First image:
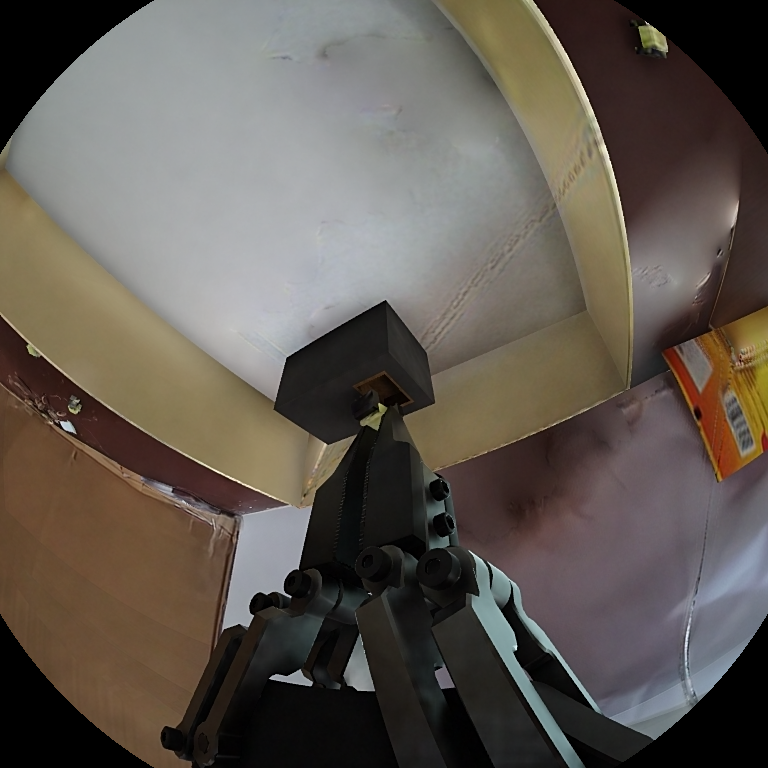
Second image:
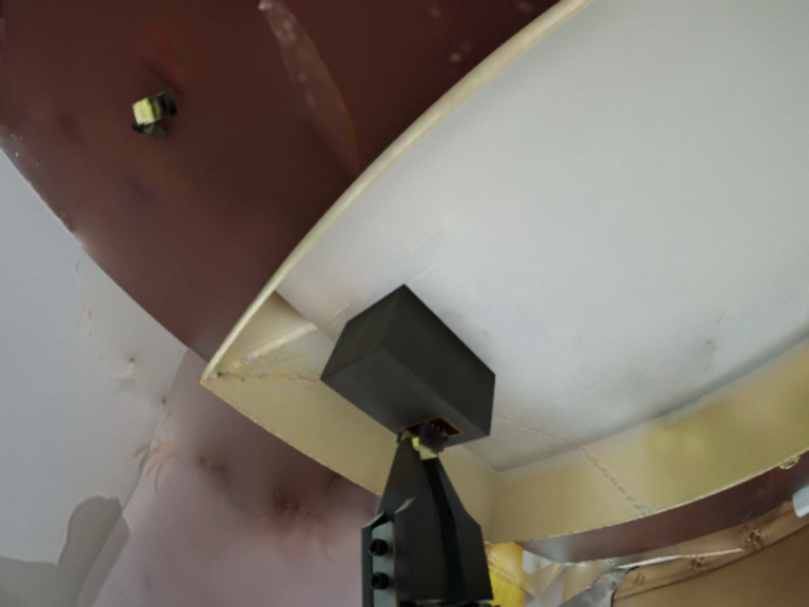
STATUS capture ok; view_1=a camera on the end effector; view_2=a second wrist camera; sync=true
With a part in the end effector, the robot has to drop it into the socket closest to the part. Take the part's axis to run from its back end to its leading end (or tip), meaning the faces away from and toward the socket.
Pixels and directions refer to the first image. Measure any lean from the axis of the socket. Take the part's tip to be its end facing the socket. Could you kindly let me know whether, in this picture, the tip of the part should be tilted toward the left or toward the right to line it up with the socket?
The tip should be tilted toward the right.
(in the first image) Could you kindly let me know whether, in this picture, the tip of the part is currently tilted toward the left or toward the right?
The tip is tilted toward the left.
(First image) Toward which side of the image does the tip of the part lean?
Left
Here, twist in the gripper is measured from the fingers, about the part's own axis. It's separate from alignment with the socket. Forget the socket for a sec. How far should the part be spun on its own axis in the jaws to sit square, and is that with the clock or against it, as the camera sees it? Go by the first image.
5 degrees with the clock
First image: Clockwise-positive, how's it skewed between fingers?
-5°
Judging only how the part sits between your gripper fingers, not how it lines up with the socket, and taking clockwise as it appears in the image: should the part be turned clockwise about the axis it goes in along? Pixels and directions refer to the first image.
Yes
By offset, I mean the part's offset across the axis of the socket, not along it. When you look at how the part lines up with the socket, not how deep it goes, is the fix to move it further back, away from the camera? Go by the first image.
No
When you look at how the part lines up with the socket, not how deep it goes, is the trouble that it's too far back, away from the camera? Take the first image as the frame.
Yes
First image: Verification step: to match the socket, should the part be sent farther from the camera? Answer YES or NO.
NO
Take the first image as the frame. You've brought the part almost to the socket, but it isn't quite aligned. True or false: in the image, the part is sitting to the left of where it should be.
True
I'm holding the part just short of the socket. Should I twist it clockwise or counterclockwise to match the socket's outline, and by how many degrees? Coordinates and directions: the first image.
Clockwise, 8 degrees.
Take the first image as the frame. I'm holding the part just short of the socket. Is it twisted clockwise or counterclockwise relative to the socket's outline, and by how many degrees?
Counterclockwise, 8 degrees.
